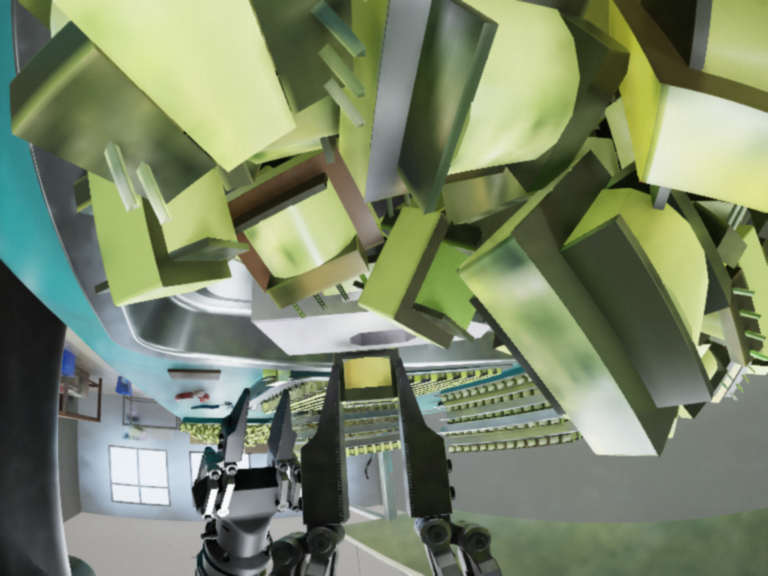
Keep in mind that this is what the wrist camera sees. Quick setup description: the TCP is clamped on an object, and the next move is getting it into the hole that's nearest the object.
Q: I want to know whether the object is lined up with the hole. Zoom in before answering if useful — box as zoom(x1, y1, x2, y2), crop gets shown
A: zoom(290, 270, 450, 430)
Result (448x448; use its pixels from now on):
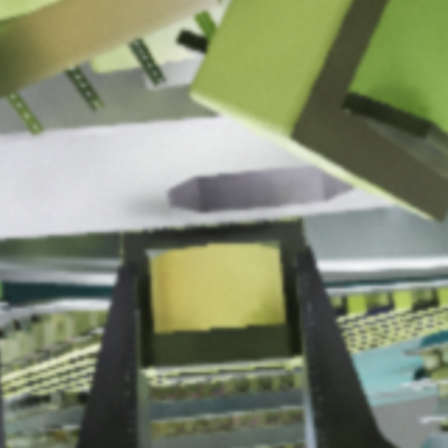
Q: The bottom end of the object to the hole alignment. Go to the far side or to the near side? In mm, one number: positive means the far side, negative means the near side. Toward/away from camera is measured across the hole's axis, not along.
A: -4.9
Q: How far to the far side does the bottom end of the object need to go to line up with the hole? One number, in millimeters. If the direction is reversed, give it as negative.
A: -4.9
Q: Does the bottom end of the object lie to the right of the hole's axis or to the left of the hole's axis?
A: left
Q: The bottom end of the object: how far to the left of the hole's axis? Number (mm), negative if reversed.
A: 7.3
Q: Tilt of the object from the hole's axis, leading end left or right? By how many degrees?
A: right, 0.6 degrees
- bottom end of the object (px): [213, 231]
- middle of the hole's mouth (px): [263, 190]
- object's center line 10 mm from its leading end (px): [218, 303]
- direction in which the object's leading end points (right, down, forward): [-0.09, -0.91, 0.40]
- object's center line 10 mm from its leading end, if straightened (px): [219, 304]
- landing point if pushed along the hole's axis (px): [210, 204]
